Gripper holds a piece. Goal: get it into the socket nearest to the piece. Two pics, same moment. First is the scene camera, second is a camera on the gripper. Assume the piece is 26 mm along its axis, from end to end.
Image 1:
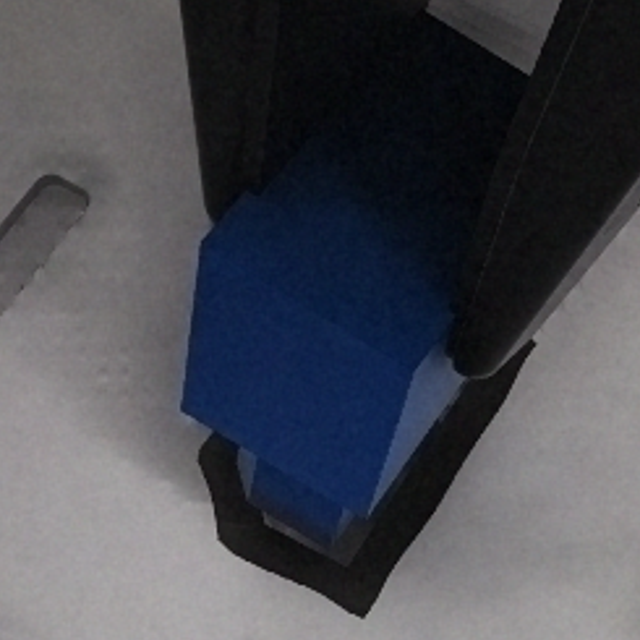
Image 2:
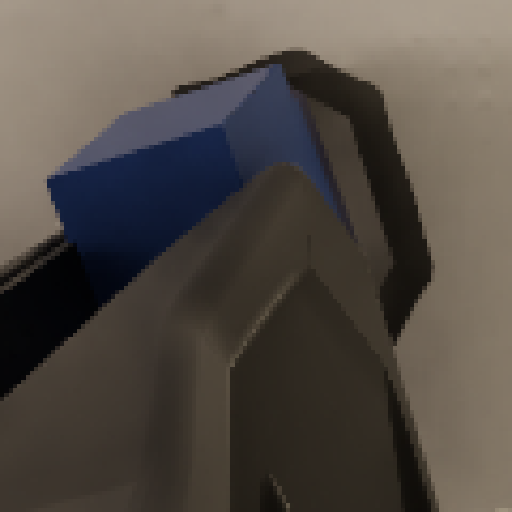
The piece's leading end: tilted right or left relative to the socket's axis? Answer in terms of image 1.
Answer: Left
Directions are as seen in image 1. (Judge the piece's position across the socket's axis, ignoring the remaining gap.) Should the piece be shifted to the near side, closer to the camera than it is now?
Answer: No
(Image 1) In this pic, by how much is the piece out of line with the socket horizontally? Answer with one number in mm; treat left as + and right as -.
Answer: +0.9 mm
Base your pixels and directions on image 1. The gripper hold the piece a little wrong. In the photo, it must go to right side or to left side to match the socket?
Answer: Right side
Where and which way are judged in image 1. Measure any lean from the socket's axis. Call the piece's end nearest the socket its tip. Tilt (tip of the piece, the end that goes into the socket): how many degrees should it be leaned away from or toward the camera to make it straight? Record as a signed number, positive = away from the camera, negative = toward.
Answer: 3°
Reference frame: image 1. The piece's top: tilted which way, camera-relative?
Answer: Away from the camera.
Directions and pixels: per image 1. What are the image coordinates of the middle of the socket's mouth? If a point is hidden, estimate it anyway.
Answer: [355, 424]
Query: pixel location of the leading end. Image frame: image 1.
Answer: [342, 426]
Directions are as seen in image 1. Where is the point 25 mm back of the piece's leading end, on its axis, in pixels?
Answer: [411, 190]
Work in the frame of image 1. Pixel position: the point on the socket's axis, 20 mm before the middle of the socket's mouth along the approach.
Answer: [326, 273]
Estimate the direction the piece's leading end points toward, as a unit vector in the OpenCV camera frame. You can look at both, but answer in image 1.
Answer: [-0.32, 0.44, 0.84]
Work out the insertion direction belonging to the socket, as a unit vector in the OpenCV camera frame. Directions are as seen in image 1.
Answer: [-0.10, 0.36, 0.93]
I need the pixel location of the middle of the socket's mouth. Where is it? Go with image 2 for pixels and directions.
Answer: [309, 208]
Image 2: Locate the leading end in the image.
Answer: [284, 187]
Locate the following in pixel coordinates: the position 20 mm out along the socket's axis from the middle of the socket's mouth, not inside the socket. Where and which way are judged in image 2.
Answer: [270, 231]
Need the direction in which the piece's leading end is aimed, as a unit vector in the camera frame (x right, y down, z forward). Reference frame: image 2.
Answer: [0.24, -0.11, 0.97]
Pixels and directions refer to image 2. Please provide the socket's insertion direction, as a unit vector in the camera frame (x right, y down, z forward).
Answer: [0.16, 0.13, 0.98]
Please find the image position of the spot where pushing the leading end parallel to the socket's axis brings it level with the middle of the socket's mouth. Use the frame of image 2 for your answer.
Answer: [292, 184]
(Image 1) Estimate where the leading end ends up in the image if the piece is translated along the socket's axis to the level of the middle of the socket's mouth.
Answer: [348, 453]
